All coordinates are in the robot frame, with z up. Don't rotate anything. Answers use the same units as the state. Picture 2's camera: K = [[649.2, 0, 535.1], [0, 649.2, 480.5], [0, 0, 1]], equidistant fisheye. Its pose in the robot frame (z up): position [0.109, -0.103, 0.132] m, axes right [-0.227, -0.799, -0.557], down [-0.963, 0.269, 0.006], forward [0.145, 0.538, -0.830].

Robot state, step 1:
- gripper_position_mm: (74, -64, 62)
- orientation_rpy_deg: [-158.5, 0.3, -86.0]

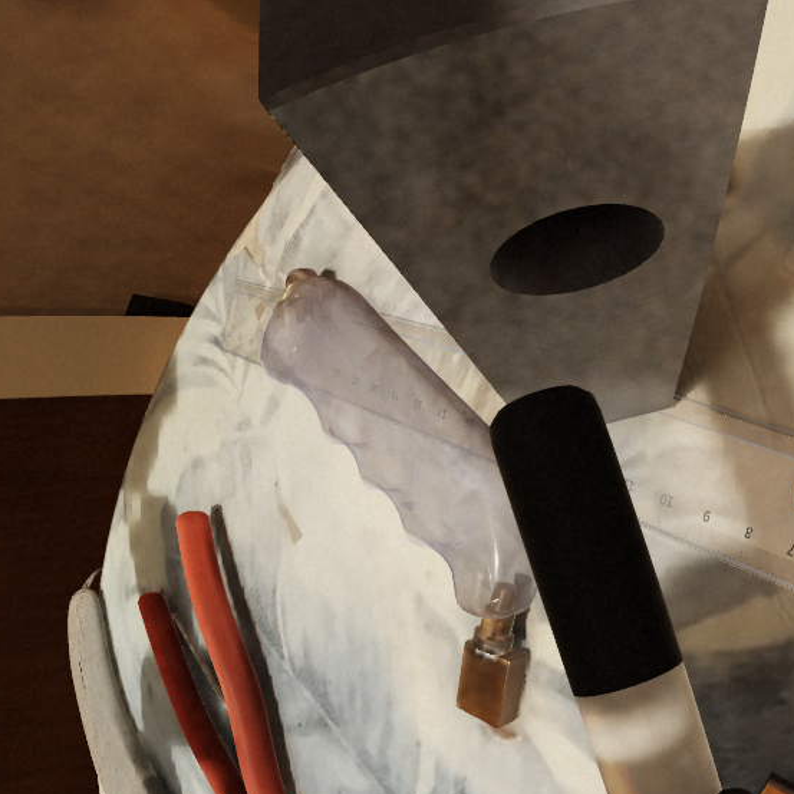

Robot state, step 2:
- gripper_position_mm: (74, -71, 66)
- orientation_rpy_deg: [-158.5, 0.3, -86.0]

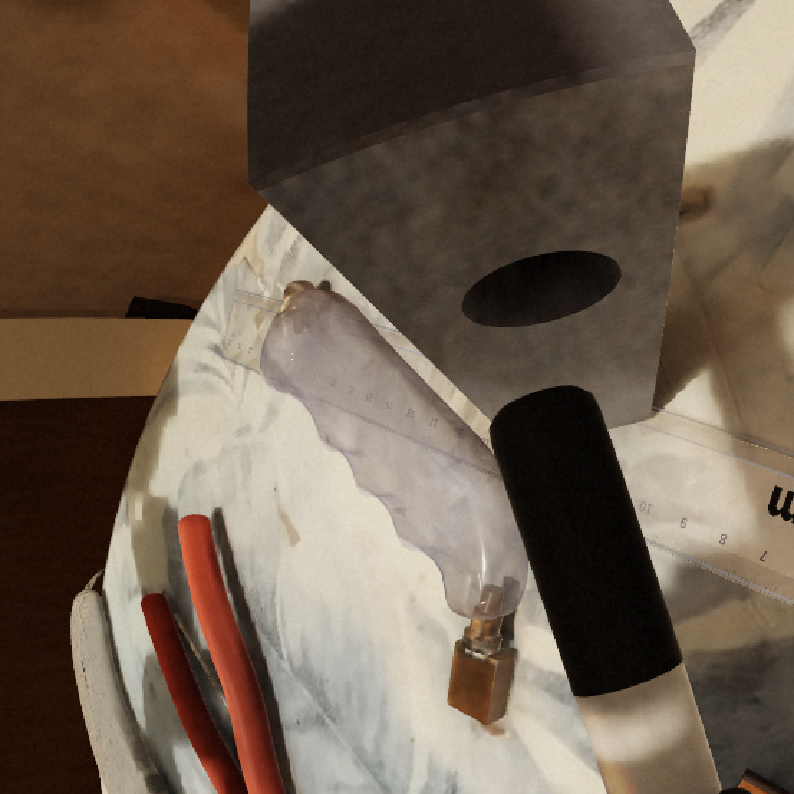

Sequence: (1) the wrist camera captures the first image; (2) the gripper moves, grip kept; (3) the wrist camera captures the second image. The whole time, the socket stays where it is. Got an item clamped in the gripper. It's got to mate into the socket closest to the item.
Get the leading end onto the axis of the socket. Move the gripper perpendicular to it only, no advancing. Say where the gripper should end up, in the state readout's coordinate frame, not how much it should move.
(74, -75, 66)
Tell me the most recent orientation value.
[-158.5, 0.3, -86.0]
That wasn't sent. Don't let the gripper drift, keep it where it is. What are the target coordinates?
(74, -71, 66)
